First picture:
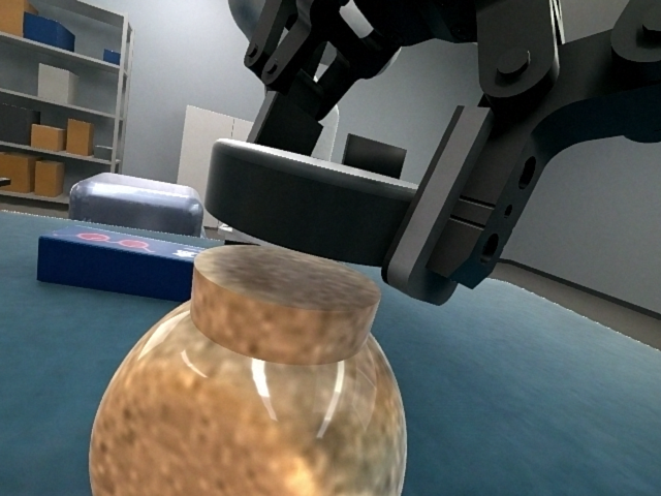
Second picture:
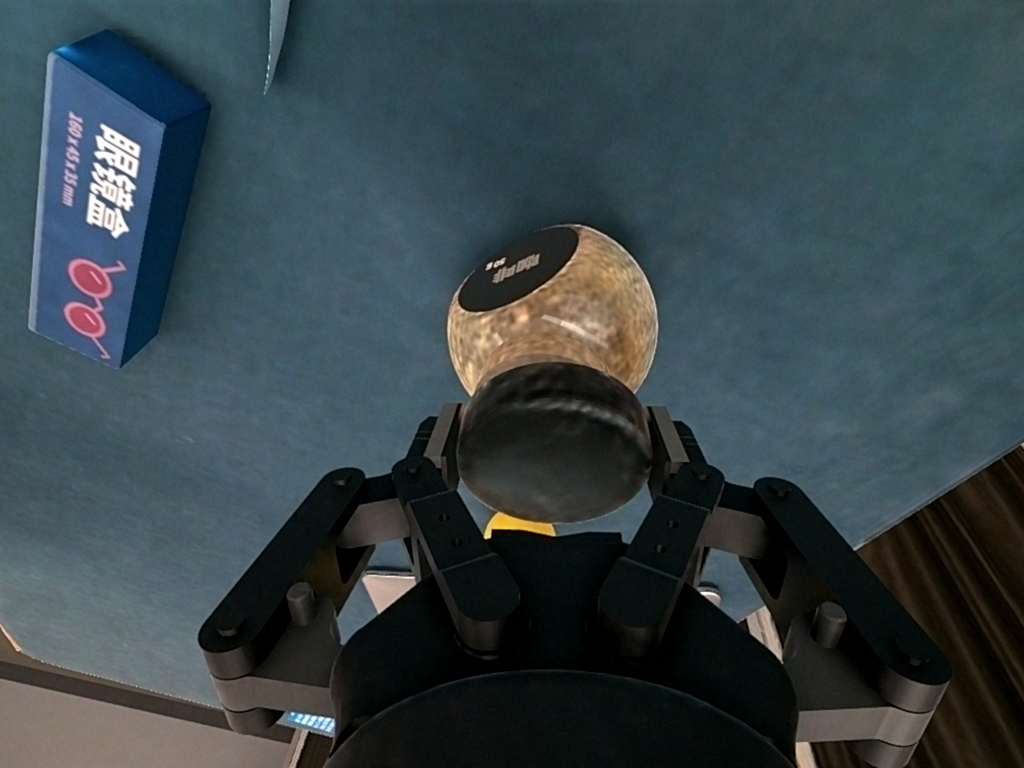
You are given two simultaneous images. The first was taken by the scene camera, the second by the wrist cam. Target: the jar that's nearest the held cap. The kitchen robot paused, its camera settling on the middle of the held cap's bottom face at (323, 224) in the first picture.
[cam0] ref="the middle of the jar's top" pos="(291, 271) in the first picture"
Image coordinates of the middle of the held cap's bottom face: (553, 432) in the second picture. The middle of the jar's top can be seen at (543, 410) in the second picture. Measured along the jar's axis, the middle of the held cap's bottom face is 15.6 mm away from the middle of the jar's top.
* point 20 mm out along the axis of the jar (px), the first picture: (305, 204)
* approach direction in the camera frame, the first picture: [-0.21, 0.96, 0.20]
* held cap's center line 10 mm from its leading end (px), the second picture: (553, 454)
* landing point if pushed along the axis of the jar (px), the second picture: (555, 403)
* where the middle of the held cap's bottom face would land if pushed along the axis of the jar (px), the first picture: (311, 276)

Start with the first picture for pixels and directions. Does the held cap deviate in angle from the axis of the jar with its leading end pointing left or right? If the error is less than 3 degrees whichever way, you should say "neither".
neither

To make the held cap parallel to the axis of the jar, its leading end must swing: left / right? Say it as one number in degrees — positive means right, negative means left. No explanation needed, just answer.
1

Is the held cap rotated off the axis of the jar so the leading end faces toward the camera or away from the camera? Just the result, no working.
away

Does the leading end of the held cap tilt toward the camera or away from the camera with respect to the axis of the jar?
away

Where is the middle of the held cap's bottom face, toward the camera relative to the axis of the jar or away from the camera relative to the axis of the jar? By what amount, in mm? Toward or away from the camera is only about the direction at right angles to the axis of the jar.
toward, 0.6 mm
